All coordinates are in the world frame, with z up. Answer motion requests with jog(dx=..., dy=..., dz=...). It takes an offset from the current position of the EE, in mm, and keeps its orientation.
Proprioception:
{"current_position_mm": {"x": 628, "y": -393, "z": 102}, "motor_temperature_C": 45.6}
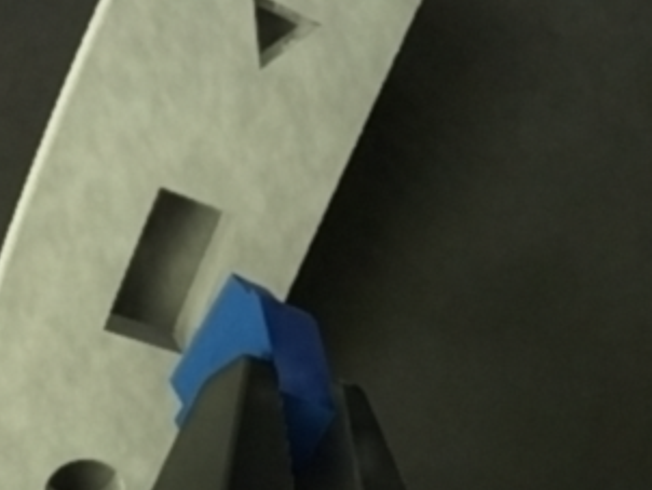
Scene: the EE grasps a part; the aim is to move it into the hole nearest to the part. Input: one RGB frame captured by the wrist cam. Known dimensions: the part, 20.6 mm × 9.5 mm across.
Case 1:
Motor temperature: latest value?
45.6 C
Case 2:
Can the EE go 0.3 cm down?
jog(dx=0, dy=0, dz=-3)
